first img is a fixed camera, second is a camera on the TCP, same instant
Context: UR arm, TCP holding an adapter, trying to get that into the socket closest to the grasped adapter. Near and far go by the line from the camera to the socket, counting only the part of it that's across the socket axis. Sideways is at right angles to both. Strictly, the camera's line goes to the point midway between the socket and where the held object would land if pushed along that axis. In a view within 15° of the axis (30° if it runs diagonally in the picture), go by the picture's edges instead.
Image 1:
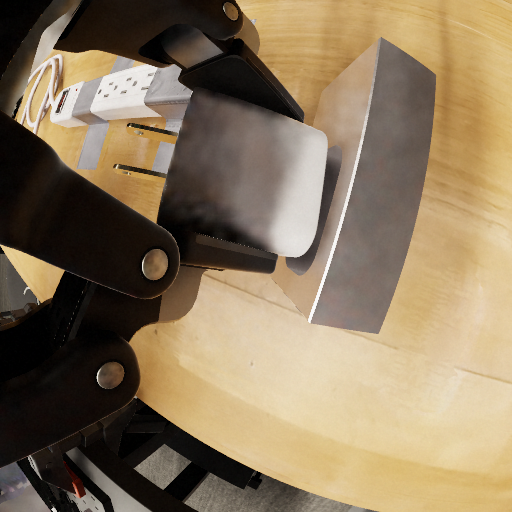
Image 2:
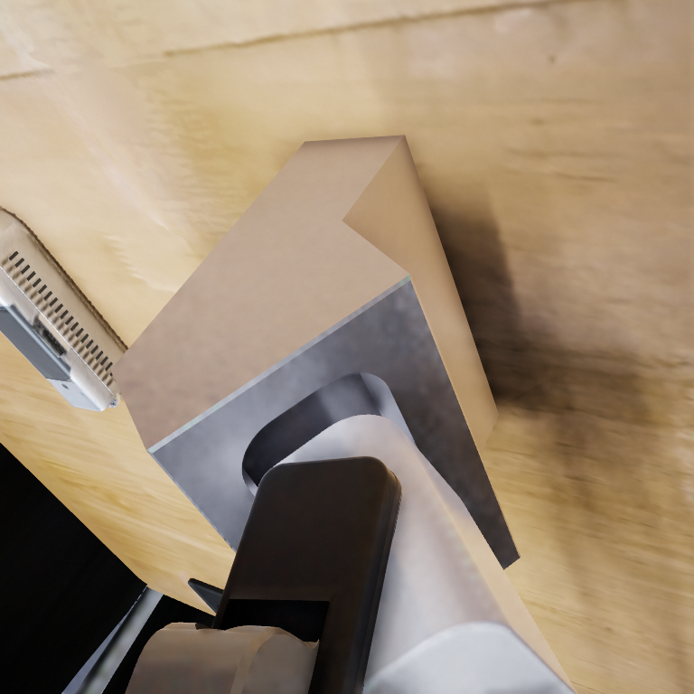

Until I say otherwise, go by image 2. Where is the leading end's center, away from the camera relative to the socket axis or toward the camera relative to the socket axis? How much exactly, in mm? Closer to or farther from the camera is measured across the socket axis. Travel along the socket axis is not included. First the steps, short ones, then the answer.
Image 2: leading end at (366, 506), socket at (345, 479)
Image 1: leading end at (299, 193), socket at (311, 208)
Let g be the gap along the axis, d the offset away from image 2's camera, and s the offset to the right in image 2
s ≈ 0.2 mm
In image 2 it looks 6.2 mm out along the axis: 0.75 g + 0.66 d = 6.2
In image 1 it looks -3.5 mm across the axis (down is positive): -0.98 d + 0.18 s = -3.5
Solving: g = 5.1 mm, d = 3.6 mm
=> away, 3.6 mm

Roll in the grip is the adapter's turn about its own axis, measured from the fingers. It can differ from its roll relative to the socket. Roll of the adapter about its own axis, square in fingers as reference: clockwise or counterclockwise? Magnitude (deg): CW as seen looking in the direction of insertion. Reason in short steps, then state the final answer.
Across its leading end, its midline runs from (304, 549) to (430, 462)
Square in the fingers, that would run from (303, 548) to (430, 463)
So it's rolled about 1° counterclockwise
=> counterclockwise, 1 degree

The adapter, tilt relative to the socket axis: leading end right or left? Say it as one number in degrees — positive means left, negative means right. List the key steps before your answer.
Leading end at (366, 506)
30 mm back along its center line: (431, 649)
If it were straight, that would be at (462, 634)
The difference has a component of 33.9 px left
At about 6.79 px/mm, that's 33.9 / 6.79 = 5.0 mm
Its tail end leans asin(5.0 / 30) = 10° that way, so its leading end points right
=> -10

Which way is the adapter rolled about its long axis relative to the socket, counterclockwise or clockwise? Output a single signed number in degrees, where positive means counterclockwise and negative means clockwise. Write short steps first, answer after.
Across its leading end, its midline runs from (304, 549) to (430, 462)
Matched to the socket, that would run from (298, 542) to (435, 469)
So it's rolled about 10° counterclockwise
=> 10
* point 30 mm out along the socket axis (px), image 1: (223, 181)
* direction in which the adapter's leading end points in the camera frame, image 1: [0.92, 0.18, 0.36]
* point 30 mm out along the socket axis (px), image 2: (435, 600)
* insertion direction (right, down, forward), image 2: [-0.46, -0.48, 0.75]
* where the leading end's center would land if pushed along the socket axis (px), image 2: (353, 488)
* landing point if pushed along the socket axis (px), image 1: (313, 198)

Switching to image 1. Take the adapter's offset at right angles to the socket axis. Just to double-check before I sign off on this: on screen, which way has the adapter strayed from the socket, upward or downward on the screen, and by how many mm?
Upward, 3.5 mm
